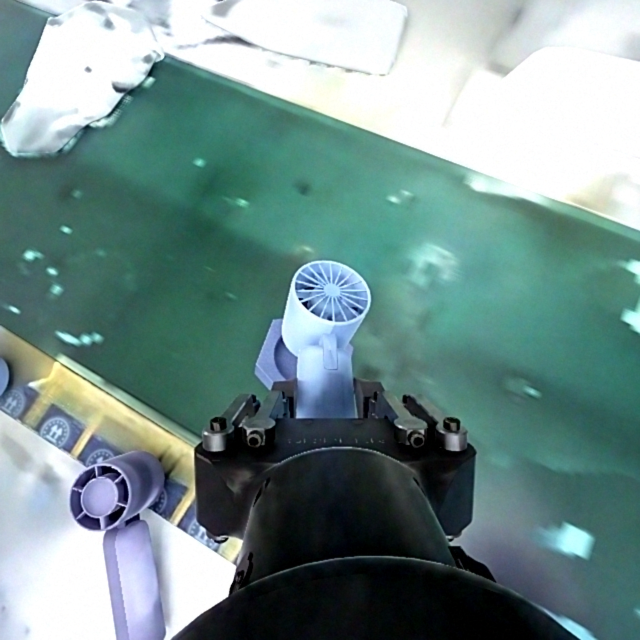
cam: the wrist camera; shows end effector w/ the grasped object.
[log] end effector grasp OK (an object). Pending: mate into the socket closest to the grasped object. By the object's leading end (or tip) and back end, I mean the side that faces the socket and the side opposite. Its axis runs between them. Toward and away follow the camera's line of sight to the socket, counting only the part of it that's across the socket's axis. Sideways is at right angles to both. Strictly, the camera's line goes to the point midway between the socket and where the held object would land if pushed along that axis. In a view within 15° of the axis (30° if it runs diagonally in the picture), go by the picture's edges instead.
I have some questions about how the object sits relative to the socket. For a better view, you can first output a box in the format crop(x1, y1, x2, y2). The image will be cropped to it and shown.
crop(210, 290, 380, 460)
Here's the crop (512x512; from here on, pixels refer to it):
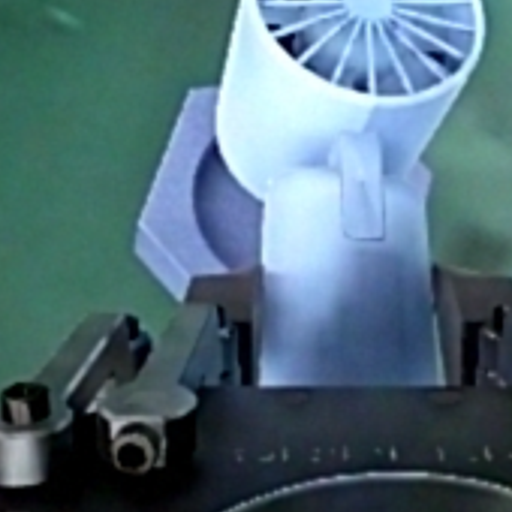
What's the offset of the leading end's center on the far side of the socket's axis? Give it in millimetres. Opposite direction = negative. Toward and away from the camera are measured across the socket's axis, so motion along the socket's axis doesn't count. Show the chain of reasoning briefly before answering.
Leading end at (314, 133), socket at (292, 196)
Gap along the axis ≈ 31.6 mm
Pushed straight in, it lands at (293, 177)
Its miss has a component of 17.3 px away from the camera
Scale that way ≈ 3.24 px/mm
Offset = 17.3 / 3.24 = 5.3 mm
Answer: 5.3
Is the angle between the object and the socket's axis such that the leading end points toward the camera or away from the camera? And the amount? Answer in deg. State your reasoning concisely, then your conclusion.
If it were straight, the object would be seen about 26° from end-on
It's seen about 35° from end-on
Its back end leans 35 - 26 = 9° away from the camera, so its leading end points toward the camera
Answer: Toward, 9°
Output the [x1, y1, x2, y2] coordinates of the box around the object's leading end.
[216, 52, 410, 222]
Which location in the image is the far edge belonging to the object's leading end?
(349, 63)
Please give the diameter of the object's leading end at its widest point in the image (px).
198 px
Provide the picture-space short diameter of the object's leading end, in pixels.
163 px
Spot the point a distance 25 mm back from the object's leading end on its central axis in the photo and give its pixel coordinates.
(336, 78)
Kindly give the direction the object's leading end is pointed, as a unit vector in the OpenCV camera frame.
[-0.23, 0.56, 0.80]
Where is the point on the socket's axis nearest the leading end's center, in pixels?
(313, 153)
